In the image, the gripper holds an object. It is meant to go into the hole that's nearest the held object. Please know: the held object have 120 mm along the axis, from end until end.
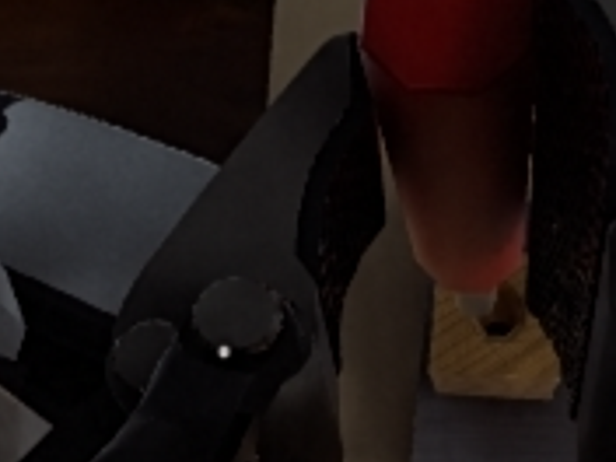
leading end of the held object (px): (475, 298)
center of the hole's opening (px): (498, 312)
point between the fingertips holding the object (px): (454, 45)
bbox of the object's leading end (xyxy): [455, 279, 495, 318]
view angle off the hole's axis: 13°
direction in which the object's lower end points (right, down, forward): [0.05, 0.44, 0.90]
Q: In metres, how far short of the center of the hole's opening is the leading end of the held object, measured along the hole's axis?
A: Unclear when looking along the axis: roughly 0.0200 to 0.0440 m. A look from the side would help.
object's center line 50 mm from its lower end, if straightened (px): (470, 226)
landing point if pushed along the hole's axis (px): (476, 322)
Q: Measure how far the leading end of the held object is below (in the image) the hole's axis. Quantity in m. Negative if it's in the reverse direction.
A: 0.0023
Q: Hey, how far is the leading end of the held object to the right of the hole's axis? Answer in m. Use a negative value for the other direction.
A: -0.0050
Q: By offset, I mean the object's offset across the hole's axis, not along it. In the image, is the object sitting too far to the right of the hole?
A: No
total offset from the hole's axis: 0.0055 m
